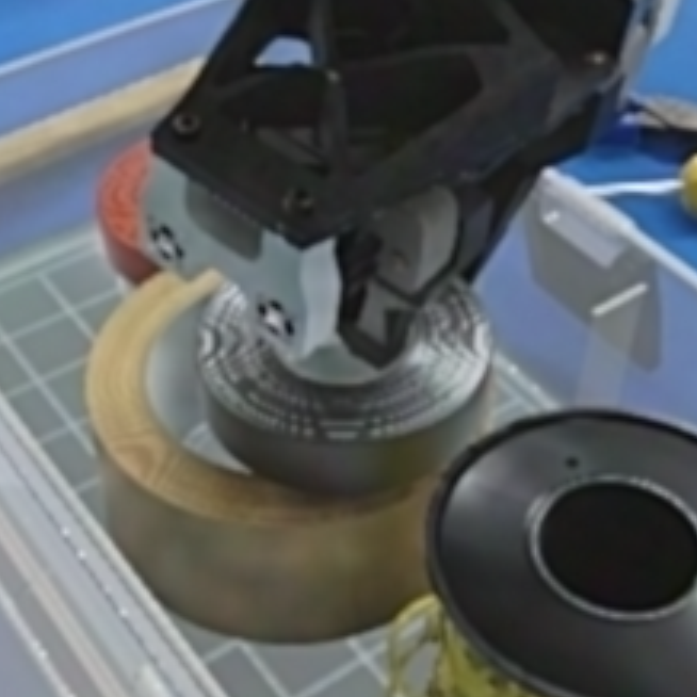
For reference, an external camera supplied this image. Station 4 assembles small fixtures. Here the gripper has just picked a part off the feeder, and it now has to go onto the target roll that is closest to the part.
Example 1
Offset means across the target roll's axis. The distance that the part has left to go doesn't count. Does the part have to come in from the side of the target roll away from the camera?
No
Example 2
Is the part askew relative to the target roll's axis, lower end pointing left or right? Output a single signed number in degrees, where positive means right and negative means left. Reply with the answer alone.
1
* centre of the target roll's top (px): (290, 366)
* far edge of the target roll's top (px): (290, 236)
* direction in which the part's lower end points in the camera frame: [0.02, 0.75, 0.66]
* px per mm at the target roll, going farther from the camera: 2.6
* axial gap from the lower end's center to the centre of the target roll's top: 2 mm
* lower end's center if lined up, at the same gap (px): (290, 362)
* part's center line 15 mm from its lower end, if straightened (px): (344, 344)
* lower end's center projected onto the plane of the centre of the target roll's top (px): (344, 390)
